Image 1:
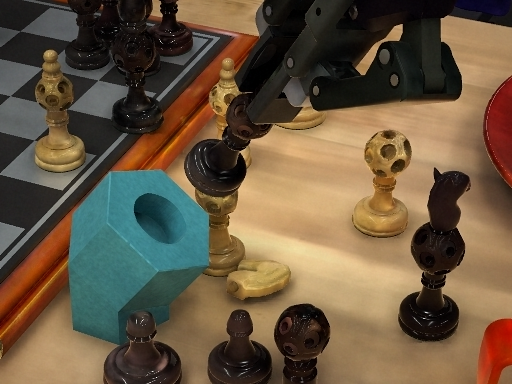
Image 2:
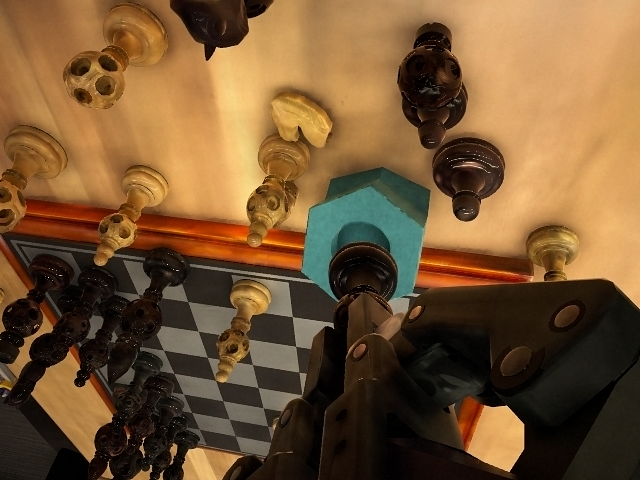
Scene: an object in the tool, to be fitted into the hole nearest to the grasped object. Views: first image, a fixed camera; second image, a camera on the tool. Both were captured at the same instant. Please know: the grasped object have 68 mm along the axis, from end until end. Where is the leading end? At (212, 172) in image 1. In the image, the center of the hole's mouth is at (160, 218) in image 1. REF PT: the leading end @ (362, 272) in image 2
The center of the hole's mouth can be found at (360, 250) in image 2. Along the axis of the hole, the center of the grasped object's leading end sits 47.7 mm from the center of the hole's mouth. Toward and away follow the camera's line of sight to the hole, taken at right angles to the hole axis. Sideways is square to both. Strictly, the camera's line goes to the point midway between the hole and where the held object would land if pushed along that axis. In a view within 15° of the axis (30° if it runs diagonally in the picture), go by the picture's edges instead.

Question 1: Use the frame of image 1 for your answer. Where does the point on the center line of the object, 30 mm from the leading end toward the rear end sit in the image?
(238, 133)
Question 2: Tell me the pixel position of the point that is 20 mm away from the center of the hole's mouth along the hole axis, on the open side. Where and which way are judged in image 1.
(182, 194)
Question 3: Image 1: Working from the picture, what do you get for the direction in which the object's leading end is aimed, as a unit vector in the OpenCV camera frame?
[-0.40, 0.56, 0.73]
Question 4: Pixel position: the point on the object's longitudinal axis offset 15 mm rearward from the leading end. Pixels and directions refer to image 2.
(363, 288)
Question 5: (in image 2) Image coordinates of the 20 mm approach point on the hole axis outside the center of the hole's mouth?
(353, 260)
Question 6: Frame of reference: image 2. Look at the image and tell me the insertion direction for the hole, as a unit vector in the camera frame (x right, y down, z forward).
[0.23, -0.19, 0.95]
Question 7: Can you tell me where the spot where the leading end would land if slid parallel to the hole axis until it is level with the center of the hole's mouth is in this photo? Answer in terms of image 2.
(378, 248)
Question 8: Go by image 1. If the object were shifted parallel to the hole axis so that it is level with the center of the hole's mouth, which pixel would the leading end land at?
(156, 230)
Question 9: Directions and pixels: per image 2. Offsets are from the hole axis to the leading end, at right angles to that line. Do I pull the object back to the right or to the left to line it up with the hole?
left
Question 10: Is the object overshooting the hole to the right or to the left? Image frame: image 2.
right
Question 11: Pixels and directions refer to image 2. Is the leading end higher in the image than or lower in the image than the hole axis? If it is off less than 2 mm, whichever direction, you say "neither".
neither
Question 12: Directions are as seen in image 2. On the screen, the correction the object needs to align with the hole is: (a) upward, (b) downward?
(b) downward
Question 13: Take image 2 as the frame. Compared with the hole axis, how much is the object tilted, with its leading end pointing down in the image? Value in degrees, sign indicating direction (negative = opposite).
-8
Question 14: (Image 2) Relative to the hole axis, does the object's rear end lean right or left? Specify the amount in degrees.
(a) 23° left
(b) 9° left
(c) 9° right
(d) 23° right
c
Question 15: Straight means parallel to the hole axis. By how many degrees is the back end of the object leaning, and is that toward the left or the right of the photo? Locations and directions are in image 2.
9°, toward the right.
